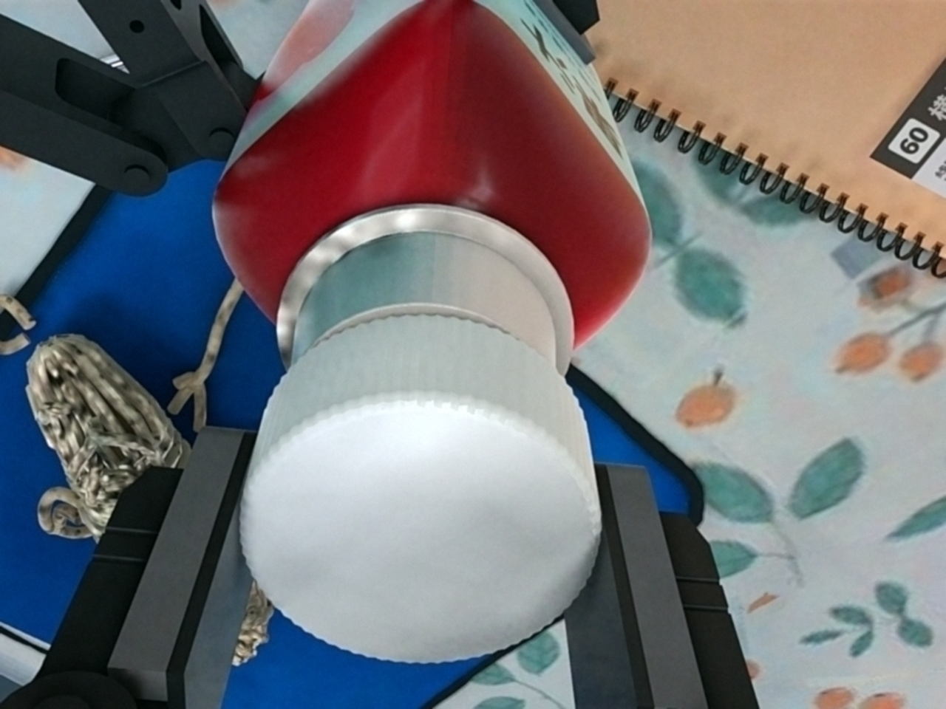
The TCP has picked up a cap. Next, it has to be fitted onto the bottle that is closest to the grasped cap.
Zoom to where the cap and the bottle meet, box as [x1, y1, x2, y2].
[120, 130, 640, 650]
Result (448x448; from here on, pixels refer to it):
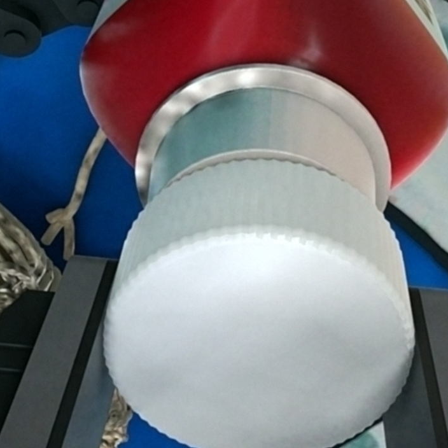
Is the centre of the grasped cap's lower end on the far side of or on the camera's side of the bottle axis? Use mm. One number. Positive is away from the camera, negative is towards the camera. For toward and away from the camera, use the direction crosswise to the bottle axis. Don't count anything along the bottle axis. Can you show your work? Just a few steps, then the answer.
Leading end at (262, 278), bottle at (259, 247)
Gap along the axis ≈ 1.1 mm
Pushed straight on, it lands at (263, 274)
Its miss has a component of 26.4 px away from the camera
Scale that way ≈ 5.37 px/mm
Offset = 26.4 / 5.37 = 4.9 mm
Answer: 4.9
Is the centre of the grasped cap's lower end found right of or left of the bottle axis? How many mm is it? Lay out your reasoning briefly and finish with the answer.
Leading end at (262, 278), bottle at (259, 247)
Gap along the axis ≈ 1.1 mm
Pushed straight on, it lands at (263, 274)
Its miss has a component of 5.3 px right
Scale that way ≈ 6.92 px/mm
Offset = 5.3 / 6.92 = 0.8 mm
Answer: Right, 0.8 mm
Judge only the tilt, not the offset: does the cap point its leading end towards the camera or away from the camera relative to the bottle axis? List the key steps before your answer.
Leading end at (262, 278)
10 mm back along its center line: (260, 325)
If it were straight, that would be at (259, 327)
The difference has a component of 1.8 px towards the camera
At about 5.41 px/mm, that's 1.8 / 5.41 = 0.3 mm
Its tail end leans asin(0.3 / 10) = 2° that way, so its leading end points away from the camera
Answer: Away
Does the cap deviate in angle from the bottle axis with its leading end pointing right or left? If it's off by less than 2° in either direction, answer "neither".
neither
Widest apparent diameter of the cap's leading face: 282 px
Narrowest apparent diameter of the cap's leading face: 222 px
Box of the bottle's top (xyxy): [144, 149, 373, 330]
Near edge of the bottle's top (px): (266, 148)
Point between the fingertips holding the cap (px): (256, 344)
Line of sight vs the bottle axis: 38°
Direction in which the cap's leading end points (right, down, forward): [-0.01, -0.54, 0.84]
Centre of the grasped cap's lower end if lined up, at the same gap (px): (259, 252)
